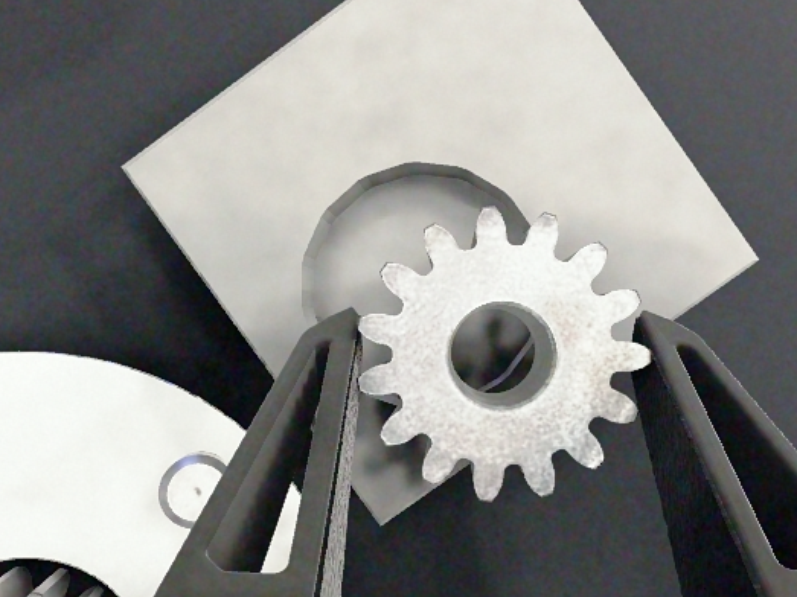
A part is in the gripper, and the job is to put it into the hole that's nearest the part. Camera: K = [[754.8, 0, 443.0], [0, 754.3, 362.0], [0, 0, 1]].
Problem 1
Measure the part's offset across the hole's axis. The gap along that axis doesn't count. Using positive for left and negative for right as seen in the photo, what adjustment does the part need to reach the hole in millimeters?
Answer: +12 mm
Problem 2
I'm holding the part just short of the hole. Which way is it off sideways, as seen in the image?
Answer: Right.
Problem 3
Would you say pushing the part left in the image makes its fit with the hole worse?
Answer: No
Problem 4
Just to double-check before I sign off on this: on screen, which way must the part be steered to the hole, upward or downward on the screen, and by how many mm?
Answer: Upward, 12 mm
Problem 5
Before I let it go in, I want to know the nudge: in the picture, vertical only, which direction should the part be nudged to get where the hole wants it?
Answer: Up
